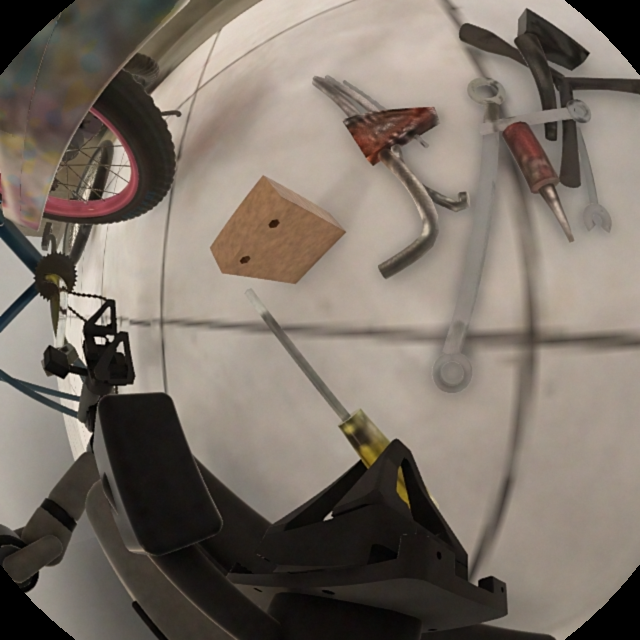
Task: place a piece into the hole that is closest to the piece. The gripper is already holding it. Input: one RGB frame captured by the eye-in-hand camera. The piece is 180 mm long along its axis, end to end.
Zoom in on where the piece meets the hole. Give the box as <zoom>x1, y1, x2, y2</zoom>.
<zoom>180, 240, 280, 340</zoom>
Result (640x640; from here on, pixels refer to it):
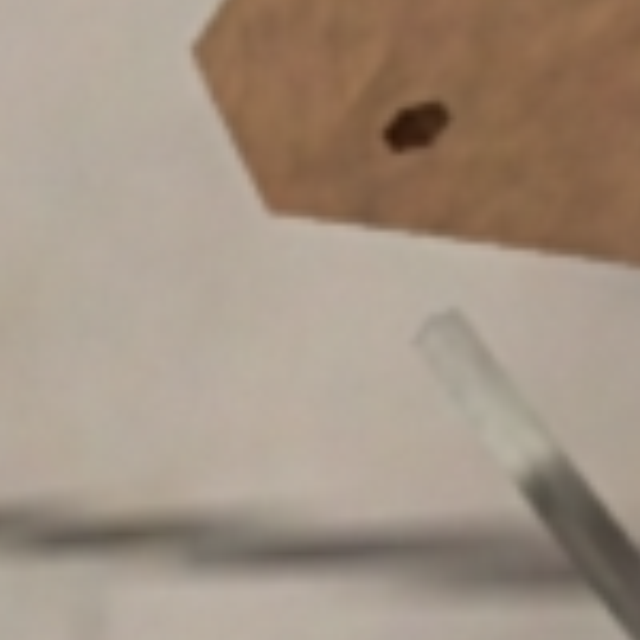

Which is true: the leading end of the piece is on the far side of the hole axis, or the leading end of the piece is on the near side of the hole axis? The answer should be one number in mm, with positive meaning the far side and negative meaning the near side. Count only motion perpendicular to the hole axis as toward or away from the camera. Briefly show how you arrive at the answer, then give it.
Leading end at [438, 329], hole at [416, 127]
Gap along the axis ≈ 19.9 mm
Pushed straight in, it lands at [360, 186]
Its miss has a component of 23.8 px to the far side
Scale that way ≈ 5.77 px/mm
Offset = 23.8 / 5.77 = 4.1 mm
Answer: 4.1

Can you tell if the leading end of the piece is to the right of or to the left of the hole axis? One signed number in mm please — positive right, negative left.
-8.0

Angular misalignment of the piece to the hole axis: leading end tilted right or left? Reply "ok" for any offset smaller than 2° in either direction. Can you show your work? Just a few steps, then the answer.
Leading end at [438, 329]
30 mm back along its center line: [606, 568]
If it were straight, that would be at [576, 576]
The difference has a component of 29.8 px right
At about 10.86 px/mm, that's 29.8 / 10.86 = 2.7 mm
Its back end leans asin(2.7 / 30) = 5° that way, so its leading end points left
Answer: left
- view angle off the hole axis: 53°
